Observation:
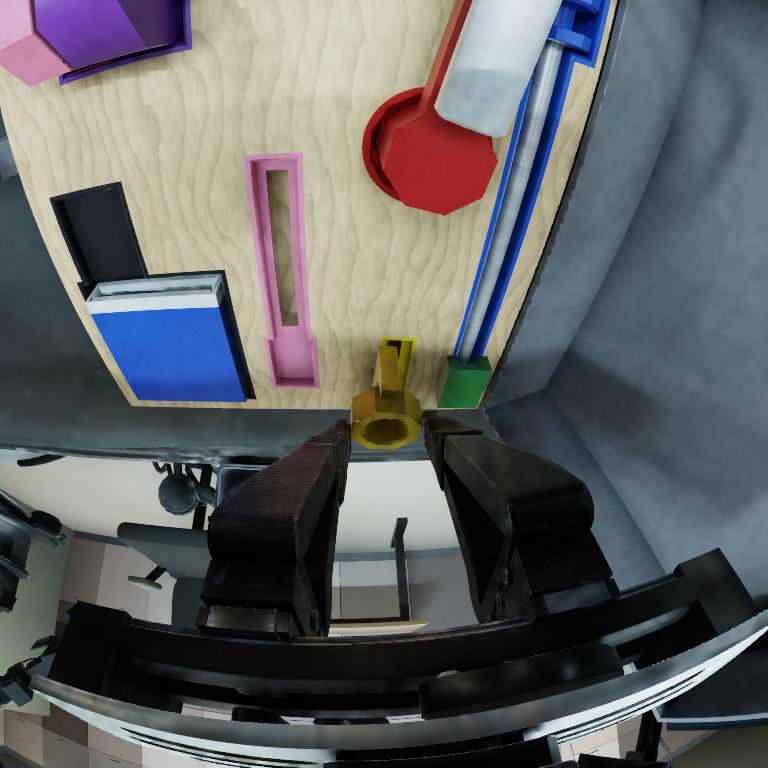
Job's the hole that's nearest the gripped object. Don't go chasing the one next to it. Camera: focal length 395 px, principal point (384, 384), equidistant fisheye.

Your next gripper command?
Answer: Twist the gripped object 2.8 deg counterclockwise, as seen from its rear end. Shift the gripped object 5 mm right. Then guide it straight in.
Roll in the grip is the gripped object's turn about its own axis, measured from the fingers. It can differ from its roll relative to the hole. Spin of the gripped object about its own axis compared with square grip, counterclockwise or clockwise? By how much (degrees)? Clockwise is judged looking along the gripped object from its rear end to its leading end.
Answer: clockwise, 8.7 deg
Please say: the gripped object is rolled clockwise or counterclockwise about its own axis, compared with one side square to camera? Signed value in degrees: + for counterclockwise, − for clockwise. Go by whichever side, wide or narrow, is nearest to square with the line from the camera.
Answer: -9.8
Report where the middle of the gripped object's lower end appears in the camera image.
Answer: (382, 375)
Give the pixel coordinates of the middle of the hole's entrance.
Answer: (394, 373)
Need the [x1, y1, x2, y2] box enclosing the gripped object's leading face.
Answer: [369, 345, 397, 401]
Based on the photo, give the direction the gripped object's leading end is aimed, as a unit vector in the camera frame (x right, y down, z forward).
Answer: [-0.05, -0.78, 0.63]
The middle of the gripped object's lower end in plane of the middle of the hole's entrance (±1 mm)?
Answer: yes
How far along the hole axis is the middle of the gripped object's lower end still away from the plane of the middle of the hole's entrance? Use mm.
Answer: 1 mm
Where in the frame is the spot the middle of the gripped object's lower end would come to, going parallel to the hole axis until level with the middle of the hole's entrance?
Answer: (382, 374)
